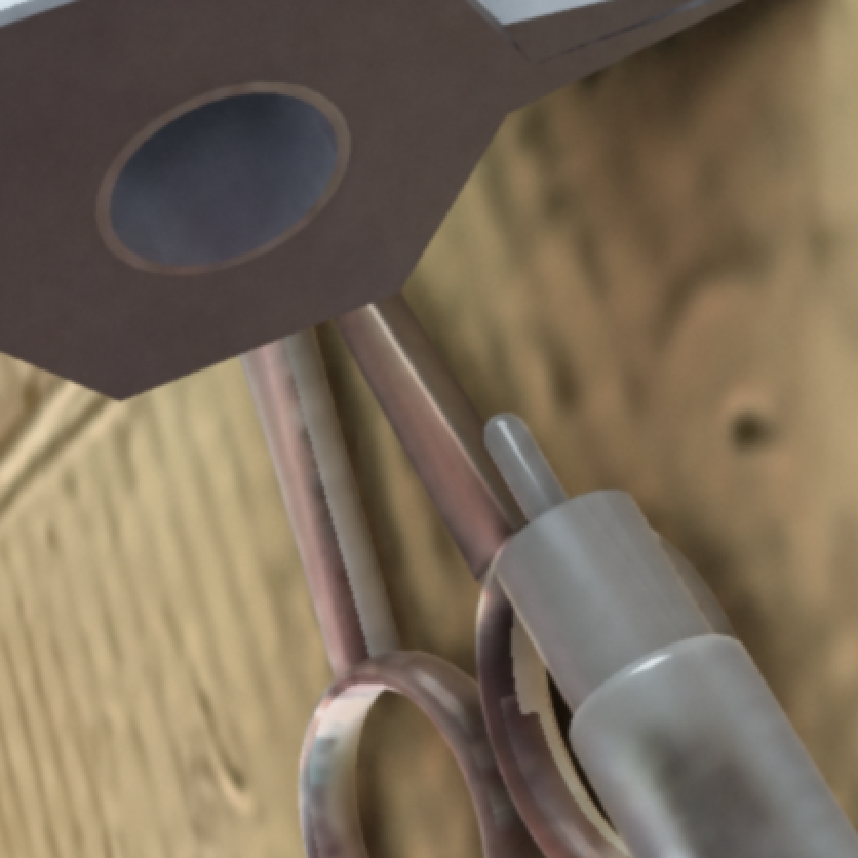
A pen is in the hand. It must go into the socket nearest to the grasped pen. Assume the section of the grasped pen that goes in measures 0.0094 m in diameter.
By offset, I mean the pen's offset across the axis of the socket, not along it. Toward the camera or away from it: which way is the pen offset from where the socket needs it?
Away
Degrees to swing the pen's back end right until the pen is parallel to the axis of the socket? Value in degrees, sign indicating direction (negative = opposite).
-1
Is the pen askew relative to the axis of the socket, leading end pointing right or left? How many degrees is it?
left, 1°
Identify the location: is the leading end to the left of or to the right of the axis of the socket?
right
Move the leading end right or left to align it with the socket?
left
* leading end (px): x=496, y=418
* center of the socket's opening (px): x=225, y=183
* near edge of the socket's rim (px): x=184, y=113
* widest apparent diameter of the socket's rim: 242 px
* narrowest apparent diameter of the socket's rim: 152 px
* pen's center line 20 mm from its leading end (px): x=686, y=750
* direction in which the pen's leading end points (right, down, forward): [-0.43, -0.78, 0.45]
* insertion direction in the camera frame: [-0.42, -0.79, 0.45]
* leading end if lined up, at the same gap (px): x=362, y=455
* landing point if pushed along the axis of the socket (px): x=351, y=156
